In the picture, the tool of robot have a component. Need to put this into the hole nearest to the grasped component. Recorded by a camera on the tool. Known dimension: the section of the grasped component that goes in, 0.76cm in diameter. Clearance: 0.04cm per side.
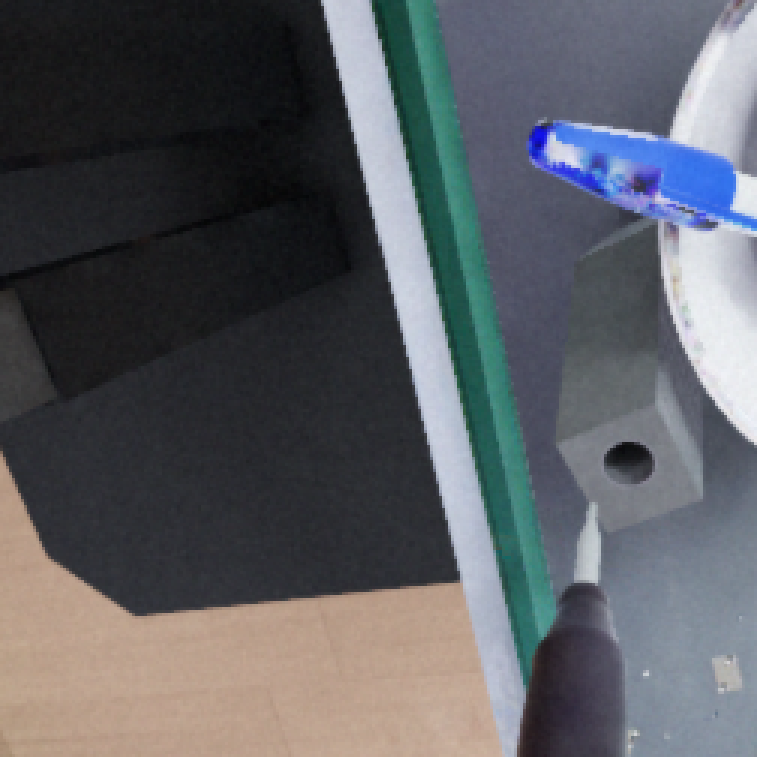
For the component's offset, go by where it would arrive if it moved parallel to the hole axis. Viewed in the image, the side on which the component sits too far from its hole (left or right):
Left
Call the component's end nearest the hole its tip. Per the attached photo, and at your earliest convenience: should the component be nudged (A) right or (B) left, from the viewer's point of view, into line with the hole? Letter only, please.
A
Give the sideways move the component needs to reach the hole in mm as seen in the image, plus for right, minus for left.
+5.5 mm
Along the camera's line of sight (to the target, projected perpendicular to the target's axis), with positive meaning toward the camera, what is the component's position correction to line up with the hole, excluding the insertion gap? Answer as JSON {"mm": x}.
{"mm": 2.8}
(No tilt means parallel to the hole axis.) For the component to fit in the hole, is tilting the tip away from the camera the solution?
No
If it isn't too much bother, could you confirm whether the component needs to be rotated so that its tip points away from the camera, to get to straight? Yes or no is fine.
No
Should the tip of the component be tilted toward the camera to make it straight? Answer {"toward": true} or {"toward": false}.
{"toward": true}
